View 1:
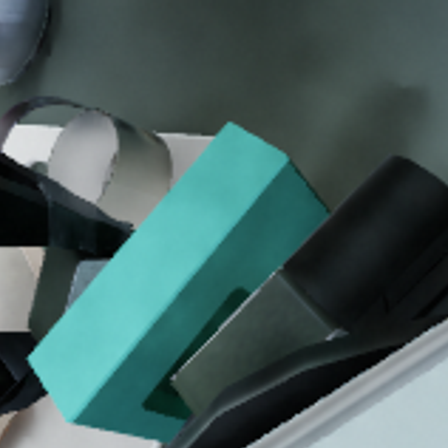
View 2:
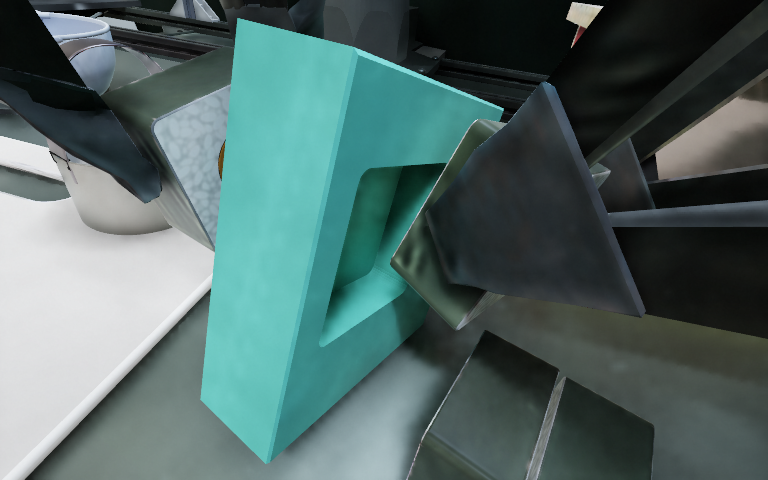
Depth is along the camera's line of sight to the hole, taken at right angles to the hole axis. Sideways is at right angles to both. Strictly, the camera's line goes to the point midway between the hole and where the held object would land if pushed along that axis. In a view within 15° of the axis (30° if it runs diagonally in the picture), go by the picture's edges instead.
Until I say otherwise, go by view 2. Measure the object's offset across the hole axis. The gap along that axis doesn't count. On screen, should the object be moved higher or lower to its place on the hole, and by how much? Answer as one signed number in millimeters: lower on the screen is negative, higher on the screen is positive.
-18.8 mm

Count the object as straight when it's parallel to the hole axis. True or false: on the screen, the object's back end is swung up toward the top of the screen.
False

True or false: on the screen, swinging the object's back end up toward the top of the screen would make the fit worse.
False

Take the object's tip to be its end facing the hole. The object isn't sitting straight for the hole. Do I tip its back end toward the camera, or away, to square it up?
Away

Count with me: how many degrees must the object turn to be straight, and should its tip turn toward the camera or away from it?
3 degrees, toward the camera.

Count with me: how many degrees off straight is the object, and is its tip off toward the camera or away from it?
3 degrees, away from the camera.

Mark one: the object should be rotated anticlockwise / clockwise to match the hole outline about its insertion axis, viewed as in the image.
clockwise

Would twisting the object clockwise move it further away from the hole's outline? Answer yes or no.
No

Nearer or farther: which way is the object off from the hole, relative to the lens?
Farther
